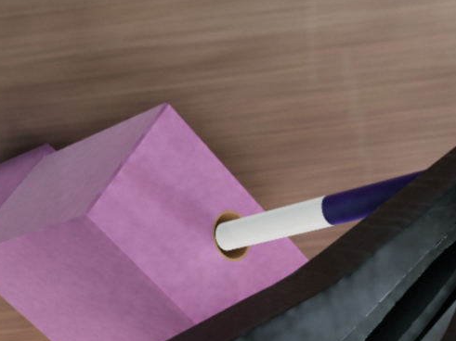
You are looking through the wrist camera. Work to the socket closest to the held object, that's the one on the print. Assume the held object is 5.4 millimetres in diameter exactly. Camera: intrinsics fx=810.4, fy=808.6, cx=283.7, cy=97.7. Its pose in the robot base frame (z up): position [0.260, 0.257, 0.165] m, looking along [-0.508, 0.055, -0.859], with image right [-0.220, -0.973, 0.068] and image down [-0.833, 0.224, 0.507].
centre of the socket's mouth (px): [231, 235]
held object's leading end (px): [225, 236]
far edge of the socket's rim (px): [247, 231]
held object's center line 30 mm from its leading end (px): [349, 205]
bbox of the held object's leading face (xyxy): [215, 222, 234, 250]
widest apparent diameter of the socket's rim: 46 px
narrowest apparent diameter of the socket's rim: 33 px
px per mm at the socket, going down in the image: 5.1
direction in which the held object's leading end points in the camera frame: [-0.76, 0.28, 0.59]
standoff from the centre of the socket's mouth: 0.9 mm
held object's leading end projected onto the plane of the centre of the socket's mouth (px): [222, 237]
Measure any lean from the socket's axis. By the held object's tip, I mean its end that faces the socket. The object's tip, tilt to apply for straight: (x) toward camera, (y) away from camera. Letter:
y
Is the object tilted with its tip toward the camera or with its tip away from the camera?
It's tilted 4° with its tip toward the camera.
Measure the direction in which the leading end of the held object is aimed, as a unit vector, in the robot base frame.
[-0.37, 0.83, -0.42]
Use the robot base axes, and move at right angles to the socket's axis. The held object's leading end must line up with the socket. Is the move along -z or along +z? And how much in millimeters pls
-z, 1.5 mm
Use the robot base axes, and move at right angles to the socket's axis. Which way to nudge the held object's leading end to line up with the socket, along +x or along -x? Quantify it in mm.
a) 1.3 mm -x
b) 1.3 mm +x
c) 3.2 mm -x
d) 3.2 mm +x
a
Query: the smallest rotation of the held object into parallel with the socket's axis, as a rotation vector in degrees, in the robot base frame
[-3, 0, 3]
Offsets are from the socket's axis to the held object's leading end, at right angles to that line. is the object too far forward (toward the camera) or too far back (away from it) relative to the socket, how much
too far forward, 2.6 mm
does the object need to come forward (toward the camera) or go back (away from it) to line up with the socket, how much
back, 2.6 mm
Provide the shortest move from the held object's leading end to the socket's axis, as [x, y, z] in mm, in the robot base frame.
[-1.3, -1.6, -1.5]
